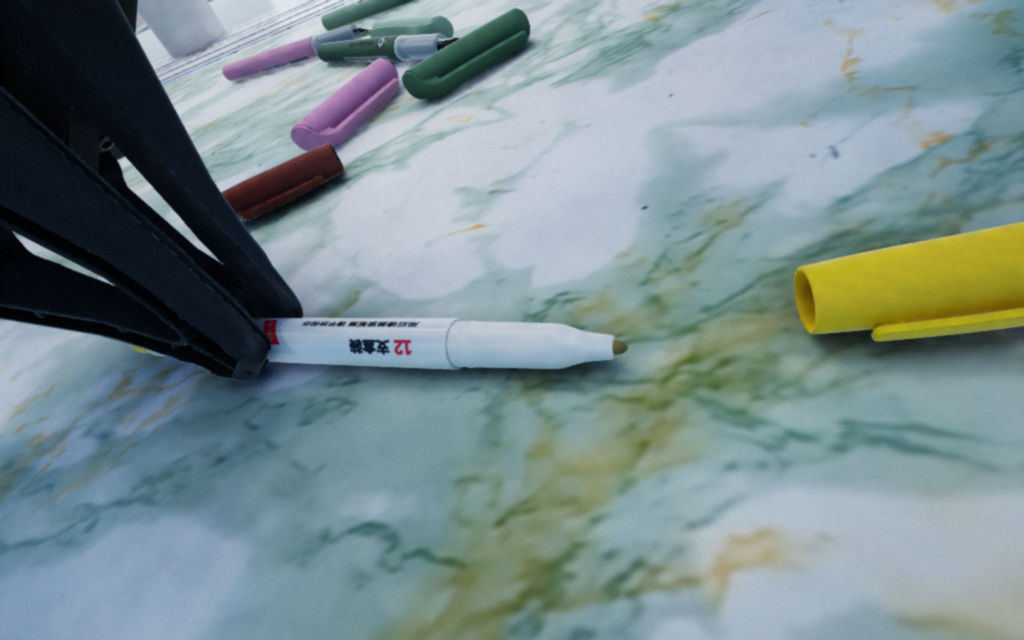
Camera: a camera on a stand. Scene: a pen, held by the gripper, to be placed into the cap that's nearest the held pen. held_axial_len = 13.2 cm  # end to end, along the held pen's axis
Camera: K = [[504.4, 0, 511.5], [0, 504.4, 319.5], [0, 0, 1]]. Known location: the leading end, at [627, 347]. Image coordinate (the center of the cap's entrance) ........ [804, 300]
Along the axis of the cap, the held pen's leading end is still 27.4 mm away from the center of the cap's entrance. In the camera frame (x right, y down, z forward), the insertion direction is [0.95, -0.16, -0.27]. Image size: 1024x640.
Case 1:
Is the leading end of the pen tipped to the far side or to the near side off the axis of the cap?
near side

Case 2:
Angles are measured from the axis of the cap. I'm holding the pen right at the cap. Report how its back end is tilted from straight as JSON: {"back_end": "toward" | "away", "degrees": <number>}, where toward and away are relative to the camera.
{"back_end": "away", "degrees": 8}

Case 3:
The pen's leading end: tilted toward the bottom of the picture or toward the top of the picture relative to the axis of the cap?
down
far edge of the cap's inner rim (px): [796, 302]
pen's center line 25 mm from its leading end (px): [494, 344]
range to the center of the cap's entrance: 9.0 cm
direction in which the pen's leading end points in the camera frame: [0.91, 0.00, -0.41]
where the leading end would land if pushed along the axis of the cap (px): [809, 320]
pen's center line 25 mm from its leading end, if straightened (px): [488, 368]
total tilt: 13°
